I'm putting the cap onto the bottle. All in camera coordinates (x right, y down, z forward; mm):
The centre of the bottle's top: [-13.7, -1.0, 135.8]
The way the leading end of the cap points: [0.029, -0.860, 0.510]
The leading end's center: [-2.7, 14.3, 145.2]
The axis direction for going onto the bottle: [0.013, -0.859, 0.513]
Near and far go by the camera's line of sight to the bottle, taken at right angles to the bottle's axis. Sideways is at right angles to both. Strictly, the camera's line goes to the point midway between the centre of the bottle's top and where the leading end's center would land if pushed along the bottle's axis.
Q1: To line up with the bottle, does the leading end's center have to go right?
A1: no

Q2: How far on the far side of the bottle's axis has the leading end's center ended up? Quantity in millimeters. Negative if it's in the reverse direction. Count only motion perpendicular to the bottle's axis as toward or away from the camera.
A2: 15

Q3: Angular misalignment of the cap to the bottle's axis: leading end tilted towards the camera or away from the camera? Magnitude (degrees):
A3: 0°

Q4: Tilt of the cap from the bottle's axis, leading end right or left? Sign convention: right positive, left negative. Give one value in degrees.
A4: 1
